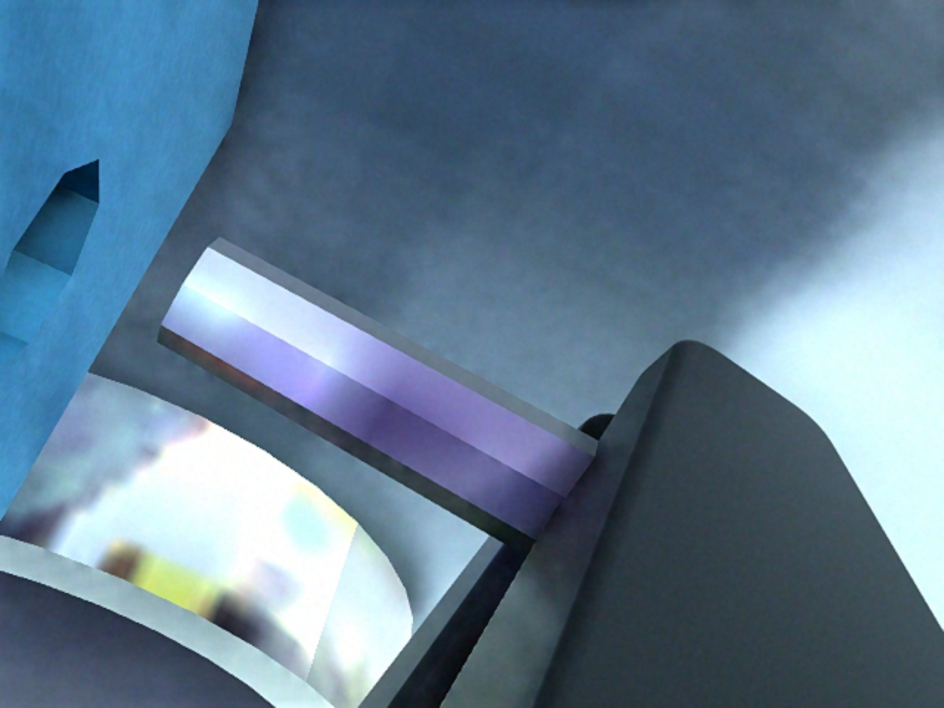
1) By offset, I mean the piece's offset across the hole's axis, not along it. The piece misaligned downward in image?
No
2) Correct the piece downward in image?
Yes
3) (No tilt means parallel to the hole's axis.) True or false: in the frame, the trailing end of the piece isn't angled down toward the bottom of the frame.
False
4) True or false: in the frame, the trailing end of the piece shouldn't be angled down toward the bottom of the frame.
True
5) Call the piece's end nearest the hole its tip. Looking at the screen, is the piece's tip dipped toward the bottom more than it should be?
No
